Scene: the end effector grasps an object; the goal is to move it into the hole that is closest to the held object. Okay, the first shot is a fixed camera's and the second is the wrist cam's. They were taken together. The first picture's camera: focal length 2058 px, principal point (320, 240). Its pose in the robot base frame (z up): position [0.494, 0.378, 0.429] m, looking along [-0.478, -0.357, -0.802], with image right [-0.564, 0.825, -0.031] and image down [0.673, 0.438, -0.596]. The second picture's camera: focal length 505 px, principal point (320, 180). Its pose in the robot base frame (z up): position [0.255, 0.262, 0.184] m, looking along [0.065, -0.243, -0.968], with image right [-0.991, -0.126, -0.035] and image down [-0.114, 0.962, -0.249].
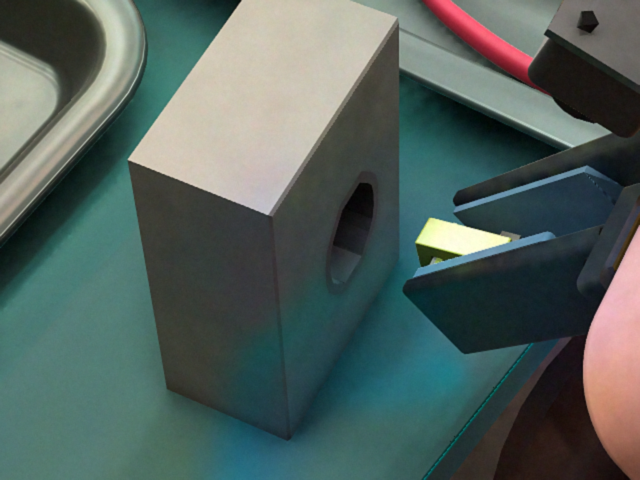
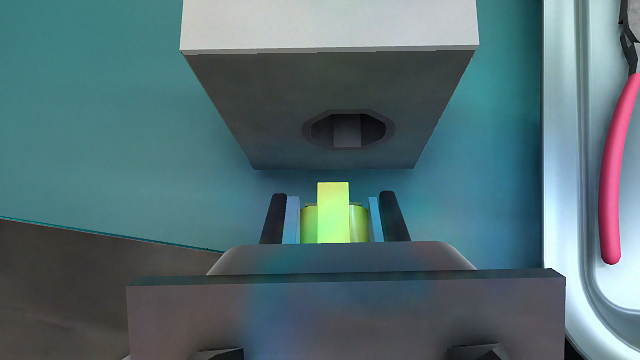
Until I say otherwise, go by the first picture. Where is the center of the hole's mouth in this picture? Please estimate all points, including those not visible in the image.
(352, 233)

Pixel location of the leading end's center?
(429, 265)

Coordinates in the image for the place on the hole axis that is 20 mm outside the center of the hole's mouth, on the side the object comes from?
(429, 263)

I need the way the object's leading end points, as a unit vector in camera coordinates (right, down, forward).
[-0.87, -0.23, 0.43]

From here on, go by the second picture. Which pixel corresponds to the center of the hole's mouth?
(348, 131)

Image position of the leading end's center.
(333, 200)

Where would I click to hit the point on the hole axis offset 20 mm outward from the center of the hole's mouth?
(348, 197)

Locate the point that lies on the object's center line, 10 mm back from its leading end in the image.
(333, 235)

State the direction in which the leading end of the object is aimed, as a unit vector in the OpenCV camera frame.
[0.00, -0.91, 0.42]

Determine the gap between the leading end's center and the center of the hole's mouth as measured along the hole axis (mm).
22 mm

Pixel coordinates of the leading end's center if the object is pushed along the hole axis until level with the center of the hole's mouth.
(333, 124)

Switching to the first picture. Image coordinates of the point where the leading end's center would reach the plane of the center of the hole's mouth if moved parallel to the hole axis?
(343, 231)

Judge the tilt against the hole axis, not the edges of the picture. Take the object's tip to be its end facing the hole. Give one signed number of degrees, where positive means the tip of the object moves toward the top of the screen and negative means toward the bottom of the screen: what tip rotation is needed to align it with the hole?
6

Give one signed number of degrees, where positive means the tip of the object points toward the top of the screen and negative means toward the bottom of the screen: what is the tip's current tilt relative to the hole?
-6

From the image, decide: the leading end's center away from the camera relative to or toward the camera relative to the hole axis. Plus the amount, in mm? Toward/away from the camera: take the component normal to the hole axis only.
Toward, 8 mm

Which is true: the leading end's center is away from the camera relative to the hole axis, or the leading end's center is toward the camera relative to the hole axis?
Toward

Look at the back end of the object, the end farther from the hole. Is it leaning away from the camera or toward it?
Toward it
